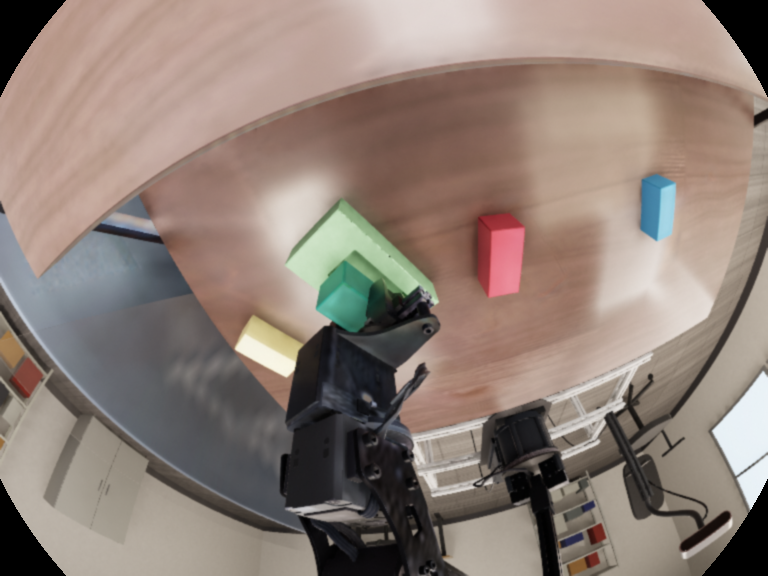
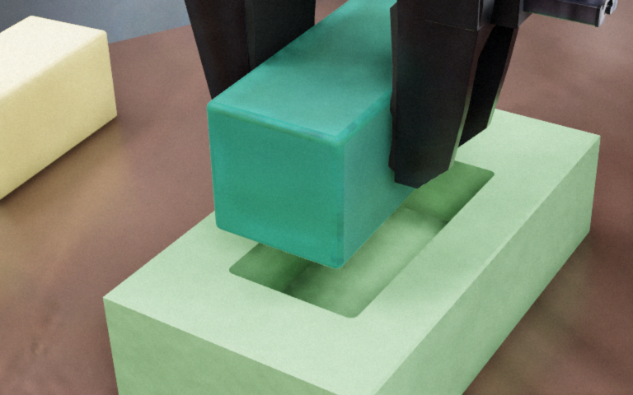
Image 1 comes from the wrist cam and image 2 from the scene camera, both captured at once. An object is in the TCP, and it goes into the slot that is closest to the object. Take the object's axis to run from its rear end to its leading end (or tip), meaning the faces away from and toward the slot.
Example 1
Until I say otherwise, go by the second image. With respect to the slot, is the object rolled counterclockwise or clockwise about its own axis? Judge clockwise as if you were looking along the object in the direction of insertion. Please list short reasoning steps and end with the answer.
Across its leading end, its midline runs from [291, 160] to [411, 196]
Matched to the slot, that would run from [293, 159] to [410, 198]
So it's rolled about 2° counterclockwise
Answer: counterclockwise

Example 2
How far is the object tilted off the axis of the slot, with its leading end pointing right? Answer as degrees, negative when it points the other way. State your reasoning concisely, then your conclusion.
Leading end at [350, 178]
20 mm back along its center line: [350, 94]
If it were straight, that would be at [348, 94]
The difference has a component of 1.9 px right
At about 4.94 px/mm, that's 1.9 / 4.94 = 0.4 mm
Its rear end leans asin(0.4 / 20) = 1° that way, so its leading end points left
Answer: -1

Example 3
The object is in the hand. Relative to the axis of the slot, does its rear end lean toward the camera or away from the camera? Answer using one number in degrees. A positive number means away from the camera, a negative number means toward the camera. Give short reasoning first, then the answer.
If it were straight, the object would be seen about 59° from end-on
It's seen about 58° from end-on
Its rear end leans 59 - 58 = 1° toward the camera, so its leading end points away from the camera
Answer: -1

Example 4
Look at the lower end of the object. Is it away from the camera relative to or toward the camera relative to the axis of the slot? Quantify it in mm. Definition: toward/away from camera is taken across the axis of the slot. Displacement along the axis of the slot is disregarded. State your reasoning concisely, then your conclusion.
The second image: leading end at [350, 178], slot at [369, 219]
The first image: leading end at [363, 296], slot at [370, 287]
Let g be the gap along the axis, d the offset away from the second image's camera, and s the offset to the right in the second image
s ≈ -3.9 mm
In the second image it looks 8.7 mm out along the axis: 0.83 g + 0.55 d + 0.01 s = 8.7
In the first image it looks -5.3 mm across the axis (right is positive): -0.97 d + 0.26 s = -5.3
Solving: g = 7.6 mm, d = 4.4 mm
Answer: away, 4.4 mm

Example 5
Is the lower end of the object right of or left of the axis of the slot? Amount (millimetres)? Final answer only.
left, 3.9 mm

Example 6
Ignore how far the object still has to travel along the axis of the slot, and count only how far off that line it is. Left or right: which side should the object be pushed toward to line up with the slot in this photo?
right

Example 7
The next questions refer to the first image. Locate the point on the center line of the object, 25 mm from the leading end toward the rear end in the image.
[364, 317]

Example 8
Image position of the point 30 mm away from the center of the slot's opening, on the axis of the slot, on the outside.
[371, 312]

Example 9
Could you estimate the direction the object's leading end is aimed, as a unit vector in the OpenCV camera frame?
[-0.07, -0.55, 0.83]

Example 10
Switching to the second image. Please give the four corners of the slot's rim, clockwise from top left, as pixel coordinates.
[224, 271], [381, 139], [497, 172], [353, 320]

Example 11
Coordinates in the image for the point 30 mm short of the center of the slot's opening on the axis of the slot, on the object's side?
[368, 93]

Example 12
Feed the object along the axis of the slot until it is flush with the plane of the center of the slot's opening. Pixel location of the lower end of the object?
[350, 207]

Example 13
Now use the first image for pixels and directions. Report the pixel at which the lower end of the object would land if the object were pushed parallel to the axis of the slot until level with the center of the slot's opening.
[363, 290]
